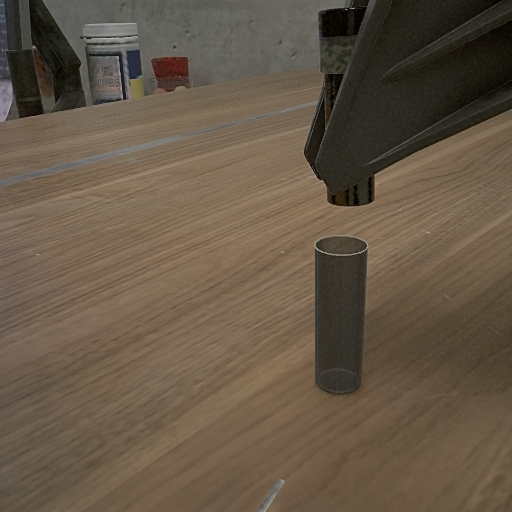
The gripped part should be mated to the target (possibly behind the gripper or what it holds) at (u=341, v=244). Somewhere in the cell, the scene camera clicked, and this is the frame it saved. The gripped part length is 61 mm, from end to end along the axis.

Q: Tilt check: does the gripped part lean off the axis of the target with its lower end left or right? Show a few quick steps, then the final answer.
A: Lower end at (350, 200)
50 mm back along its center line: (349, 44)
If it were straight, that would be at (354, 44)
The difference has a component of 5.7 px left
At about 3.29 px/mm, that's 5.7 / 3.29 = 1.7 mm
Its back end leans asin(1.7 / 50) = 2° that way, so its lower end points right
Answer: right
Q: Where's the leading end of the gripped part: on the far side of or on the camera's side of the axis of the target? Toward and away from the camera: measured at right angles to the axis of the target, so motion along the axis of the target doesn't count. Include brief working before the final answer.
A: Lower end at (350, 200), target at (341, 244)
Gap along the axis ≈ 17.1 mm
Pushed straight in, it lands at (349, 248)
Its miss has a component of 3.2 px towards the camera
Scale that way ≈ 1.07 px/mm
Offset = 3.2 / 1.07 = 3.0 mm
Answer: camera's side
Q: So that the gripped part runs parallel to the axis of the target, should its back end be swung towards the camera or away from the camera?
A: towards
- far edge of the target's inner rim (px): (341, 235)
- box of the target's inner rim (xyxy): [315, 235, 366, 254]
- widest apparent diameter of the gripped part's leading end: 48 px
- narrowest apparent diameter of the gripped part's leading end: 12 px
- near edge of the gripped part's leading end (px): (350, 207)
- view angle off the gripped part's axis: 75 degrees
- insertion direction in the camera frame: [0.03, 0.92, 0.38]
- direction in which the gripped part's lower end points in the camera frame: [0.06, 0.94, 0.34]
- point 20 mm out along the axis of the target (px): (342, 189)
